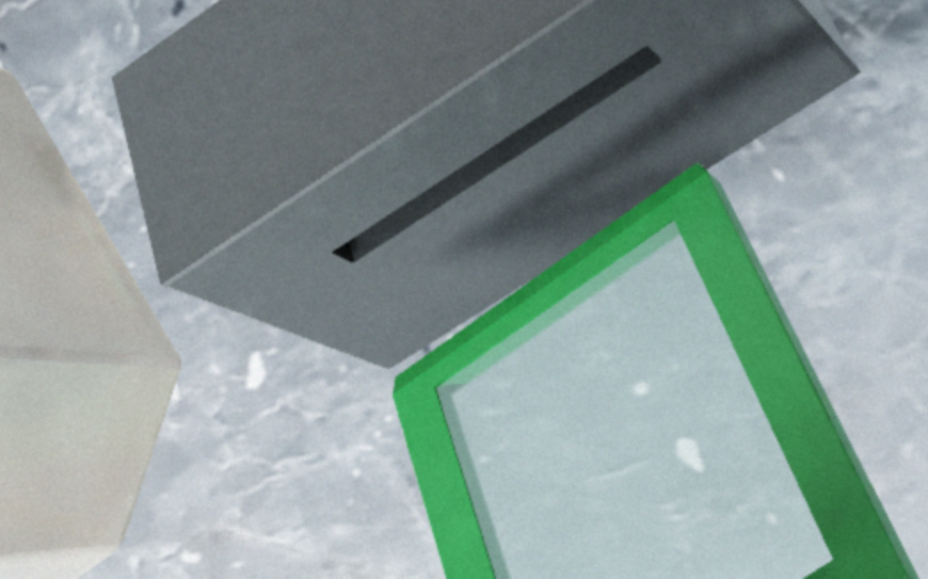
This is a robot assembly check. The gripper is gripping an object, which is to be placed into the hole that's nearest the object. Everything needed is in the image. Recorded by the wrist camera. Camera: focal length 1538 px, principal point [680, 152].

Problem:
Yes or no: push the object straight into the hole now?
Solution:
No. Tilt the object's rear end 6.5° away from the camera, pivoting on its leading end. Shift the object 0.8 mm left. Then guide it straight in.

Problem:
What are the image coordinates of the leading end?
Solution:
[546, 274]

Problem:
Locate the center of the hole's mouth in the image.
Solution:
[494, 158]

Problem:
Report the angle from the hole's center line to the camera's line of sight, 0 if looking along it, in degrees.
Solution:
57.0

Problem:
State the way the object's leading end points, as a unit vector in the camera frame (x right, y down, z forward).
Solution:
[-0.35, -0.72, 0.60]

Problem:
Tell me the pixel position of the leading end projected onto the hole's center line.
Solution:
[540, 275]

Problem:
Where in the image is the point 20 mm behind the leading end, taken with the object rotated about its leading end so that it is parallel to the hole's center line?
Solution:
[596, 402]

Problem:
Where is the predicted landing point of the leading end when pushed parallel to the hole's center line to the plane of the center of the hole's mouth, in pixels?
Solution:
[500, 157]
